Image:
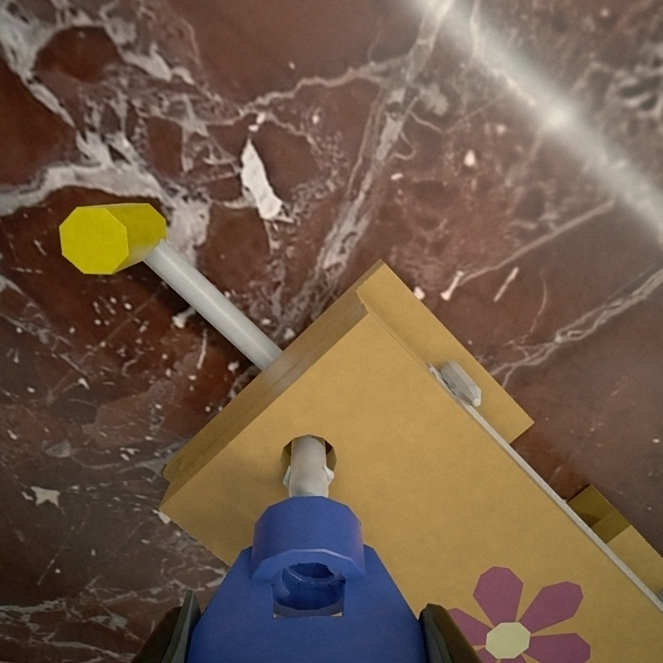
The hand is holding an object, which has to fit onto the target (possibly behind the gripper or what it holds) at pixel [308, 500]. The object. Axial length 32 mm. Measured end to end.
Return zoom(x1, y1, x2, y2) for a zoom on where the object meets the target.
zoom(160, 363, 460, 663)
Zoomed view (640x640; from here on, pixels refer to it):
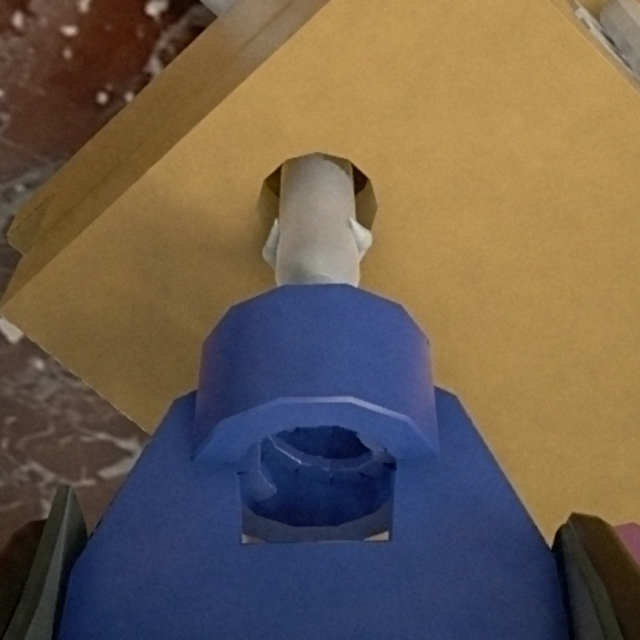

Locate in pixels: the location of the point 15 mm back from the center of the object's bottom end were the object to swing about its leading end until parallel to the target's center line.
[316, 471]

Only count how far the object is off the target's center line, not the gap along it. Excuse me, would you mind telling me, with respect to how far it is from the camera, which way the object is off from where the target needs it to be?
Too near the camera

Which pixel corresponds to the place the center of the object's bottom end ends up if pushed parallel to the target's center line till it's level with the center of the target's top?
[315, 272]

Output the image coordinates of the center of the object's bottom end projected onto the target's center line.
[318, 380]

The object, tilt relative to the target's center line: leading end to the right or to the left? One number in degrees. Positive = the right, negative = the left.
0

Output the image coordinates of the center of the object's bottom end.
[316, 356]

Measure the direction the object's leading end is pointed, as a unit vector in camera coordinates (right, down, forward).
[-0.03, -0.52, 0.85]

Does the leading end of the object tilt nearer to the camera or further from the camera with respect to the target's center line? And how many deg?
16 deg nearer
